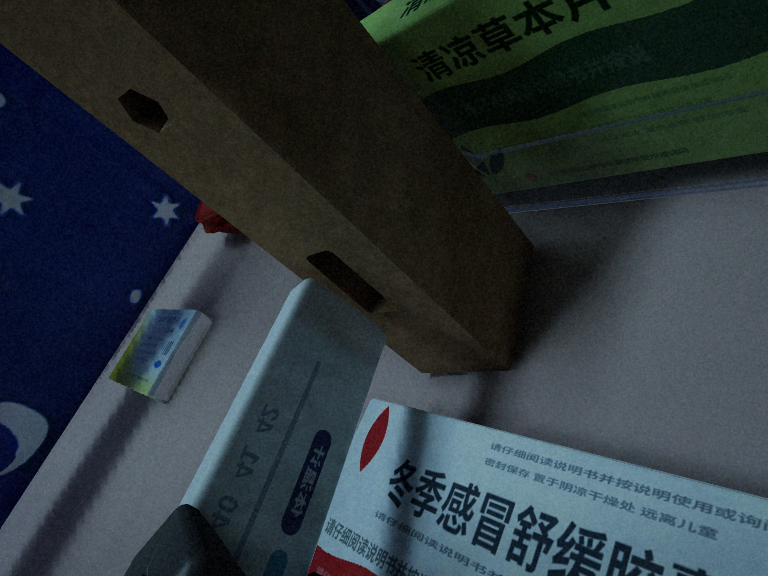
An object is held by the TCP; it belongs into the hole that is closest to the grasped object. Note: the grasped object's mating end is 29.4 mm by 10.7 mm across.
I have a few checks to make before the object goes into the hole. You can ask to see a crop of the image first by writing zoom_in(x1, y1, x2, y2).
zoom_in(110, 120, 550, 560)
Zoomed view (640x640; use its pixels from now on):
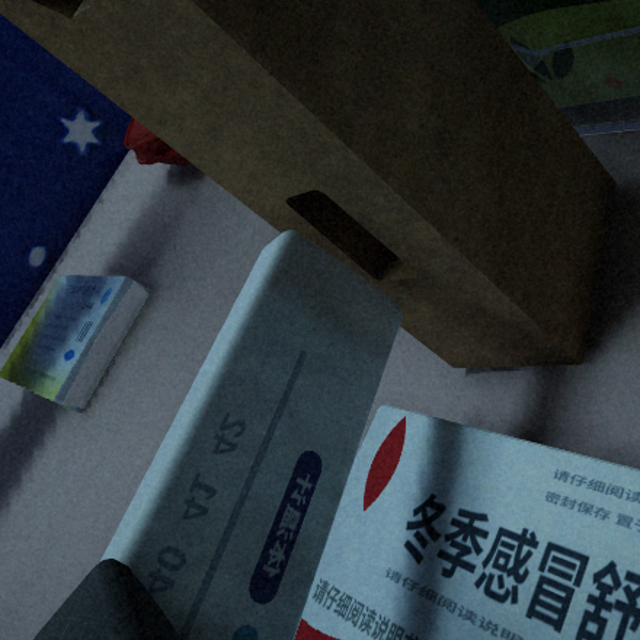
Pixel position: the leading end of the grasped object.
[337, 274]
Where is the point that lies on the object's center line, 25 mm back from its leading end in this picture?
[290, 385]
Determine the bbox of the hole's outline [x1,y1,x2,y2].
[286, 190, 417, 281]
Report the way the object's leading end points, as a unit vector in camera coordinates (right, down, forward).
[0.27, -0.73, 0.62]
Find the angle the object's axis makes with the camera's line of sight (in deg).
55
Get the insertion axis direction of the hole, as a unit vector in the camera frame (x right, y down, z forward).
[0.28, -0.84, 0.47]
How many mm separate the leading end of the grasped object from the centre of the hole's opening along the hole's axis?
6.2 mm
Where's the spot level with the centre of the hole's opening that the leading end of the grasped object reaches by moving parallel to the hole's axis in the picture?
[347, 247]
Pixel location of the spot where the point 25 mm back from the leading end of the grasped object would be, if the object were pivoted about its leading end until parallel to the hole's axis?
[292, 396]
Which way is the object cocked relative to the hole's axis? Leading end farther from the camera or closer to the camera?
farther
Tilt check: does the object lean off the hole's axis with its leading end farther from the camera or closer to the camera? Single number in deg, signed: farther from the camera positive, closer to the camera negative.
10
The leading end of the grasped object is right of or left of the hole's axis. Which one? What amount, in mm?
0.1 mm left
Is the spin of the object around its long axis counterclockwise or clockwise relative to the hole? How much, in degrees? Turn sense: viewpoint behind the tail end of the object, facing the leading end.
12° counterclockwise
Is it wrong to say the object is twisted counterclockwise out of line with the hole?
No
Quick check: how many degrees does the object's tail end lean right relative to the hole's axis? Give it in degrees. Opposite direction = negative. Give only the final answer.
-2
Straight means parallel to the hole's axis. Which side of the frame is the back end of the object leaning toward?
Left
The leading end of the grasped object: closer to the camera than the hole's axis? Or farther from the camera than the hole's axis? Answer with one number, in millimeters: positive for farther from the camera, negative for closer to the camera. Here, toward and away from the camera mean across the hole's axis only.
3.6
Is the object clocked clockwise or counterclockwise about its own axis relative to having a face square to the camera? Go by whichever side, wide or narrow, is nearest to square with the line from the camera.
clockwise
